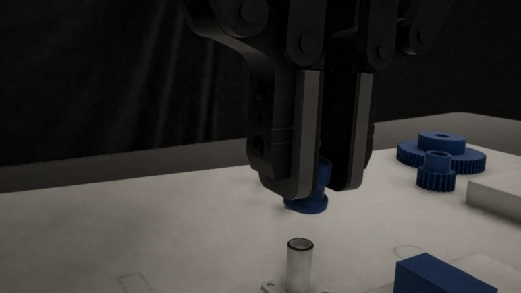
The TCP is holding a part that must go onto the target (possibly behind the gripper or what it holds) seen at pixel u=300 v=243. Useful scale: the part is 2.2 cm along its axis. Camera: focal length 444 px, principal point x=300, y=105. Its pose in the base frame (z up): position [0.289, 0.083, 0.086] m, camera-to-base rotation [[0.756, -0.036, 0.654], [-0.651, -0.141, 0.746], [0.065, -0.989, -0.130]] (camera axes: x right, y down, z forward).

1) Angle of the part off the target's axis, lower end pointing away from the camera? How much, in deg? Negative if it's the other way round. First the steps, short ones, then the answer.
If it were straight, the part would be seen about 70° from end-on
It's seen about 66° from end-on
Its top leans 70 - 66 = 4° closer to the camera, so its lower end points farther from the camera
=> 4

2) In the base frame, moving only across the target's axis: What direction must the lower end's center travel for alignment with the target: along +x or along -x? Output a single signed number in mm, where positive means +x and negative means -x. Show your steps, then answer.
Move right ≈ -0.6 mm, along [0.74, -0.68, 0.00]
Move farther from the camera ≈ -3.9 mm, along [0.68, 0.74, 0.00]
x: -0.6 × 0.74 + -3.9 × 0.68 = -3.1 mm
=> -3.1

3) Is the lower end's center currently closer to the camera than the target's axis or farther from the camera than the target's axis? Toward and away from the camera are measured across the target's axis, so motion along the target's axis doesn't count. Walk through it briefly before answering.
Lower end at x=305, y=204, target at x=300, y=243
Gap along the axis ≈ 11.3 mm
Pushed straight on, it lands at x=302, y=238
Its miss has a component of 5.2 px farther from the camera
Scale that way ≈ 1.35 px/mm
Offset = 5.2 / 1.35 = 3.9 mm
=> farther

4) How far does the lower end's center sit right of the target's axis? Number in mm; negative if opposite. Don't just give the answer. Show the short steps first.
Lower end at x=305, y=204, target at x=300, y=243
Gap along the axis ≈ 11.3 mm
Pushed straight on, it lands at x=302, y=238
Its miss has a component of 1.8 px right
Scale that way ≈ 3.14 px/mm
Offset = 1.8 / 3.14 = 0.6 mm
=> 0.6

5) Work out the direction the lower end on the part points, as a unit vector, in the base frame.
[-0.01, 0.10, -1.00]

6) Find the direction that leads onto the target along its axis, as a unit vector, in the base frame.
[0.00, 0.00, -1.00]

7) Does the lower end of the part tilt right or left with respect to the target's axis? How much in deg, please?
4° left

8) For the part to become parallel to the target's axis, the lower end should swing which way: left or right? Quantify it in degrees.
4° right
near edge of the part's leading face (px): x=304, y=214
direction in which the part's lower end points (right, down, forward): [-0.13, 0.97, 0.20]
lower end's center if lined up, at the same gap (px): x=302, y=208
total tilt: 6°
